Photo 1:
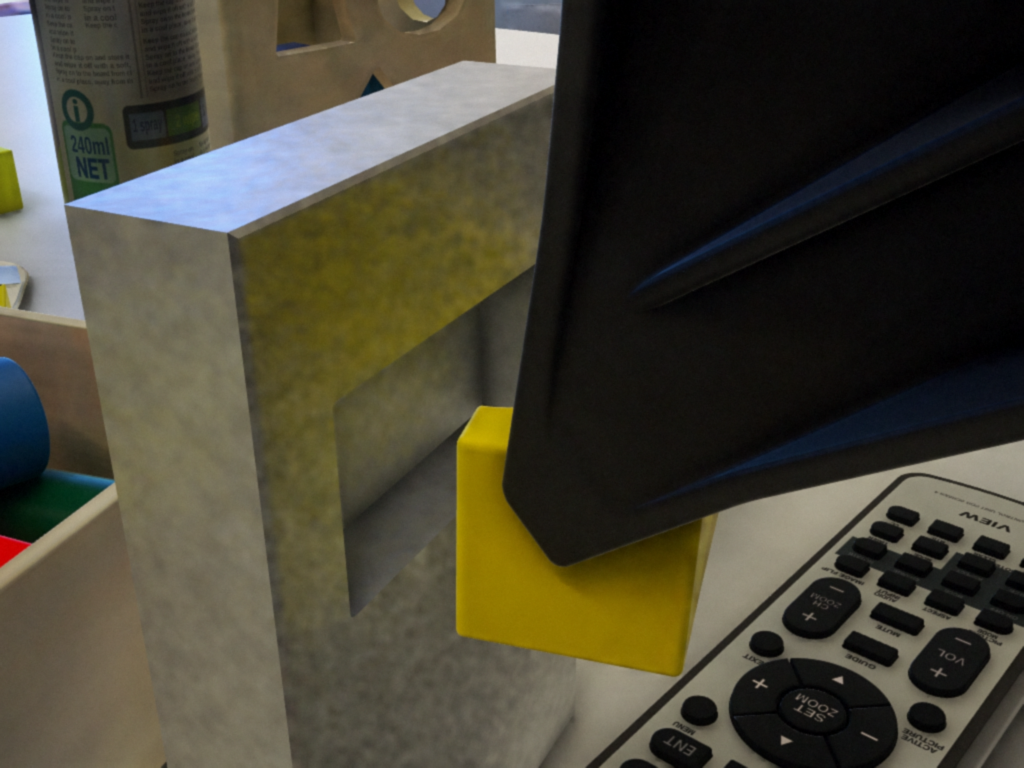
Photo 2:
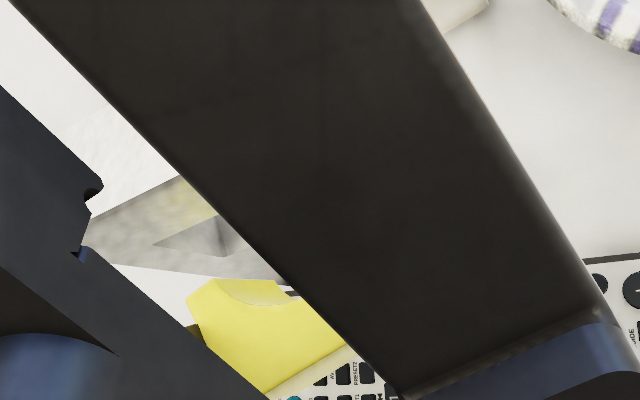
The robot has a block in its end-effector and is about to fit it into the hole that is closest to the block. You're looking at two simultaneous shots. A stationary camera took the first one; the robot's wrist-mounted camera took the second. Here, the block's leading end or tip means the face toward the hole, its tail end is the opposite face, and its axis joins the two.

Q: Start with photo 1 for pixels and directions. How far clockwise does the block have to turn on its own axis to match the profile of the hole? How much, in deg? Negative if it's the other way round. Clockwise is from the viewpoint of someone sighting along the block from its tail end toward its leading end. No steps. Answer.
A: 1
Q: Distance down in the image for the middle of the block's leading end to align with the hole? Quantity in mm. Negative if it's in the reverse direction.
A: -0.2
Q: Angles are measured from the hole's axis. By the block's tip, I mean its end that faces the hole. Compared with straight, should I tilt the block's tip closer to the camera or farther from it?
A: Farther from the camera.
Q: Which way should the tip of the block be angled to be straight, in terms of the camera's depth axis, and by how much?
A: Away from the camera, 11°
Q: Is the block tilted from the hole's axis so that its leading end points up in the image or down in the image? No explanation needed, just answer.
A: Down
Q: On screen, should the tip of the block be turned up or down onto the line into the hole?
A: up
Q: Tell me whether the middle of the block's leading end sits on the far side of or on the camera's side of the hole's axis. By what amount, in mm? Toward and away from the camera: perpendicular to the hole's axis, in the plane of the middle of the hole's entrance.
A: 2.3 mm to the far side
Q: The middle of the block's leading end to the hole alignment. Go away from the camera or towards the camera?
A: Towards
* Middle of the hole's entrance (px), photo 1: (461, 415)
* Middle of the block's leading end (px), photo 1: (517, 429)
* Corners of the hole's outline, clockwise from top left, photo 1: (332, 404), (551, 248), (550, 422), (350, 620)
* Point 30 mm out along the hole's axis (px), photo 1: (655, 459)
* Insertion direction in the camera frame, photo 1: [-0.89, -0.19, 0.41]
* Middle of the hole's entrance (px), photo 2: (287, 208)
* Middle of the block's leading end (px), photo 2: (305, 237)
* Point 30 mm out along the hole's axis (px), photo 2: (320, 325)
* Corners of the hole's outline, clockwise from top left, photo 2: (150, 245), (373, 142), (419, 173), (223, 257)
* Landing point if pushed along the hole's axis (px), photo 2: (296, 206)
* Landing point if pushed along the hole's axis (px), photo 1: (467, 417)
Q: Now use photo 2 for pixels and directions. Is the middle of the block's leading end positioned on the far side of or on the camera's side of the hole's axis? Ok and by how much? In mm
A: 0.4 mm to the far side
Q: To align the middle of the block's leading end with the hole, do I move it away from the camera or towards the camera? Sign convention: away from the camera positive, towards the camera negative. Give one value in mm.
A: -0.4
